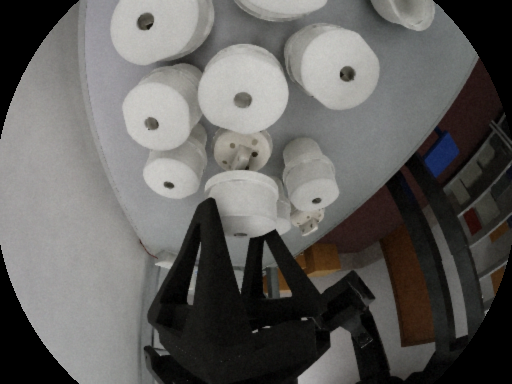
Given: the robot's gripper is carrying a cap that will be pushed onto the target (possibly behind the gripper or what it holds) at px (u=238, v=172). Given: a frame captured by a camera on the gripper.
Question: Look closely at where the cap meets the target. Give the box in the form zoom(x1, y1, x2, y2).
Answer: zoom(180, 130, 300, 250)
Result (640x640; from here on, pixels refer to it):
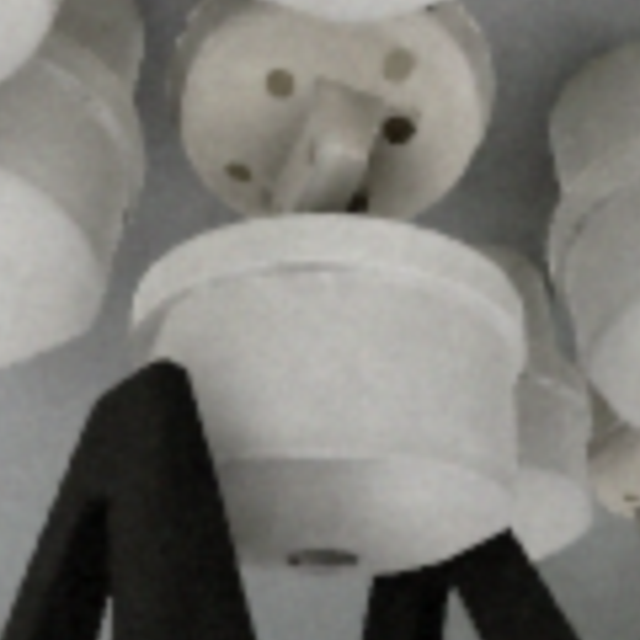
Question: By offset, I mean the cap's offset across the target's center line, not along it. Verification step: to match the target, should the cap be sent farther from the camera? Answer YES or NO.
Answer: NO
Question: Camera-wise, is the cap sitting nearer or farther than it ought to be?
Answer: farther
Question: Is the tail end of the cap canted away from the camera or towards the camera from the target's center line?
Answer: Away
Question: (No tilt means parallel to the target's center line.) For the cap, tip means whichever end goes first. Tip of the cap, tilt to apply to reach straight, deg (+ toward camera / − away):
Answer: -10°
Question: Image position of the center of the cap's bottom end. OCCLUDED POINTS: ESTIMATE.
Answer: [328, 325]
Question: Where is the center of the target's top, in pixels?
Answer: [310, 229]
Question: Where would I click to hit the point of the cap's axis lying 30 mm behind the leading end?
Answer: [323, 550]
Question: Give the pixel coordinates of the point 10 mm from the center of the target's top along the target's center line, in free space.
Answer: [309, 288]
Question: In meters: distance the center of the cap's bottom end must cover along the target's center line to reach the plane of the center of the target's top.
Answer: 0.0081 m
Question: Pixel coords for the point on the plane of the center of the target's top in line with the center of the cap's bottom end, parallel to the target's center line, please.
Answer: [328, 278]
